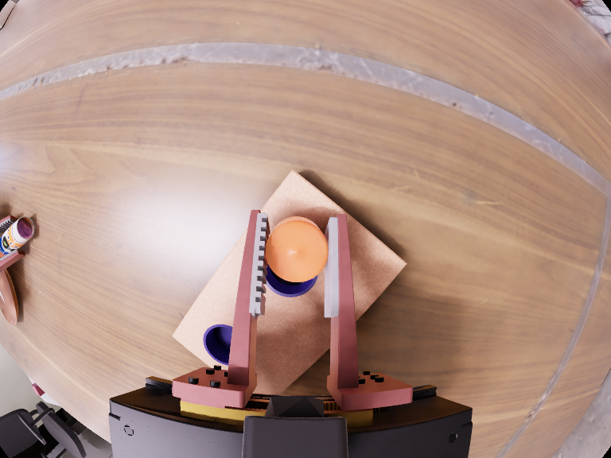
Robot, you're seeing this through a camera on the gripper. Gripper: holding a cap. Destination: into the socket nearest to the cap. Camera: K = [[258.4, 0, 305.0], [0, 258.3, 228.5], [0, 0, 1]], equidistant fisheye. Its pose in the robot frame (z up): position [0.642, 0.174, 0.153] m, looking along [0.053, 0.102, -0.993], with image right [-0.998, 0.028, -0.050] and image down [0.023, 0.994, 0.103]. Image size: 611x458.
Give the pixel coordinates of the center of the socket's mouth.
(289, 270)

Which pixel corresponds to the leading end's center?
(296, 243)

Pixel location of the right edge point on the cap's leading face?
(323, 243)

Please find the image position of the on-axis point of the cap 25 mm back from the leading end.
(297, 252)

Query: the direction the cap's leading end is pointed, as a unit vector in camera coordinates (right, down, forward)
[-0.04, -0.10, 0.99]

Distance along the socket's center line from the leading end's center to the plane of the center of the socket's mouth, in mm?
5.0 mm

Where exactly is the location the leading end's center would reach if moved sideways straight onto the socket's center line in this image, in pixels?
(288, 272)

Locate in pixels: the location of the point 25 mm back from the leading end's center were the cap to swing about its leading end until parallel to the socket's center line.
(291, 252)

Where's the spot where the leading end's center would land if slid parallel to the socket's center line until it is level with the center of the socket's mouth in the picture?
(297, 241)

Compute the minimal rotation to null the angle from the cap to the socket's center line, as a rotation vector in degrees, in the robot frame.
[0, 5, 0]

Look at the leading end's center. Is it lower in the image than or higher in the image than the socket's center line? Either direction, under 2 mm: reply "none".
Higher

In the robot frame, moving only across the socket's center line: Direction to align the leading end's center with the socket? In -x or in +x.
+x

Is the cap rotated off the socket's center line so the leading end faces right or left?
Left

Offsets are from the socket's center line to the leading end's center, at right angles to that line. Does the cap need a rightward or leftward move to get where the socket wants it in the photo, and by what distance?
Leftward, 4.5 mm

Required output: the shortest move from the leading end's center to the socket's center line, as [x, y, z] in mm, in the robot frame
[4.9, 15.5, 0.0]

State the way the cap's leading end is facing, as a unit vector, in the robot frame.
[0.09, 0.00, -1.00]

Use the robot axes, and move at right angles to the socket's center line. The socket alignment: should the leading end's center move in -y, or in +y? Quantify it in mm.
+y, 15.5 mm

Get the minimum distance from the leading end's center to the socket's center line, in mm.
16.2 mm
